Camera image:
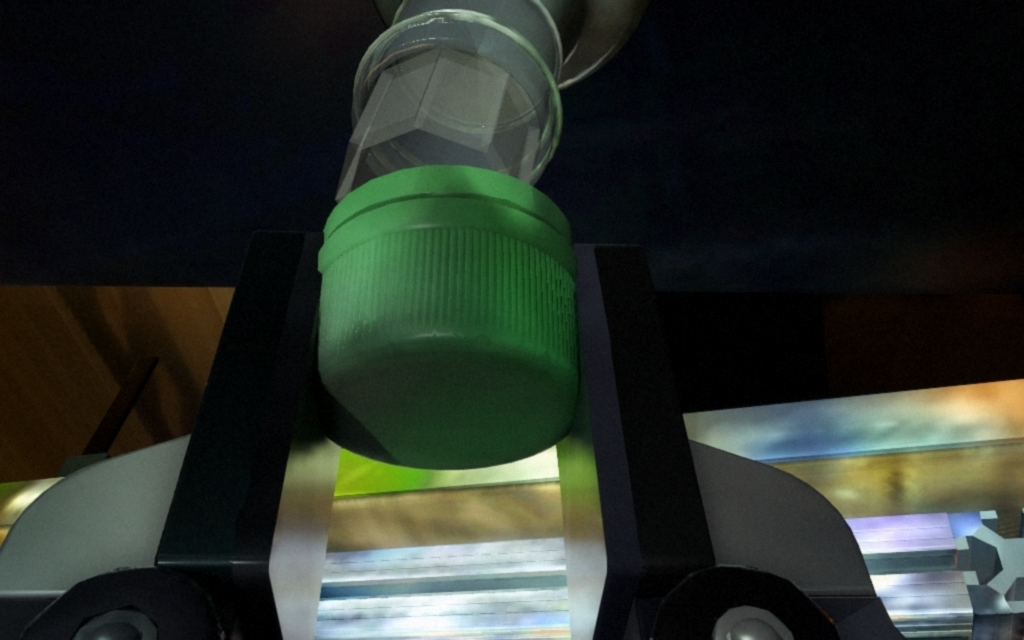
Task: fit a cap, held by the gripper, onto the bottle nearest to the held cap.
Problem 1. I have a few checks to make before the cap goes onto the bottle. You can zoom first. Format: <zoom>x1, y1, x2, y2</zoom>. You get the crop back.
<zoom>180, 0, 740, 560</zoom>
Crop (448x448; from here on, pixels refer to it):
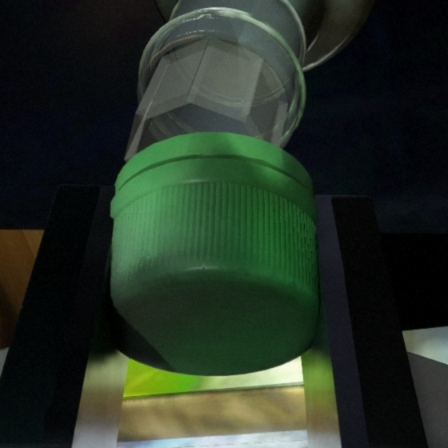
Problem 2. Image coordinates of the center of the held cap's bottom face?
(215, 200)
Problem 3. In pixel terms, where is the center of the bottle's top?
(199, 161)
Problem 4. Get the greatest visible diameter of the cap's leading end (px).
202
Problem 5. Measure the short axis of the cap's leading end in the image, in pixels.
124
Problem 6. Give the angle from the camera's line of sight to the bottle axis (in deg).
38
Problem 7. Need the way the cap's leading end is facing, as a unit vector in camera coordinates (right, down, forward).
[-0.03, -0.83, 0.55]
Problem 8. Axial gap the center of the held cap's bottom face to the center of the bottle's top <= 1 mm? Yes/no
No
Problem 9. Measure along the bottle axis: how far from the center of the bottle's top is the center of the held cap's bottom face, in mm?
8 mm
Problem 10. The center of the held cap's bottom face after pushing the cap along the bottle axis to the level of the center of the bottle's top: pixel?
(226, 161)
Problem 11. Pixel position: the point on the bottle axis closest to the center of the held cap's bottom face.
(186, 199)
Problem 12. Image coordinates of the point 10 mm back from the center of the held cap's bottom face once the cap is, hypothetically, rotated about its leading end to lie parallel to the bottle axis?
(200, 255)
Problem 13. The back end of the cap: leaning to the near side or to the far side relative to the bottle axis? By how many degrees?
10 degrees to the far side
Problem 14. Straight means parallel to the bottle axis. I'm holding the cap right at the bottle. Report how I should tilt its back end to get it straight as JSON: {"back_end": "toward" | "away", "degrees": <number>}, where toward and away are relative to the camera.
{"back_end": "toward", "degrees": 10}
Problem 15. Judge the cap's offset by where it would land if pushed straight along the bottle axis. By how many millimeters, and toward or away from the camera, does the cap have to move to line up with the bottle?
1 mm away from the camera.
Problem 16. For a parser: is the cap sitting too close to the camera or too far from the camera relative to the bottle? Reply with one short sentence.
It is too close to the camera.
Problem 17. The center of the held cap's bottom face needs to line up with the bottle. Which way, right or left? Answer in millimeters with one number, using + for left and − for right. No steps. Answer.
3
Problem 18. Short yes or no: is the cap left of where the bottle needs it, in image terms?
No
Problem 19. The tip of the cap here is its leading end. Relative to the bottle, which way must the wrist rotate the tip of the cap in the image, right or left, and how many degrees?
Right, 12 degrees
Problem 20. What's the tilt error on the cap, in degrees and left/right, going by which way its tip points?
12° left
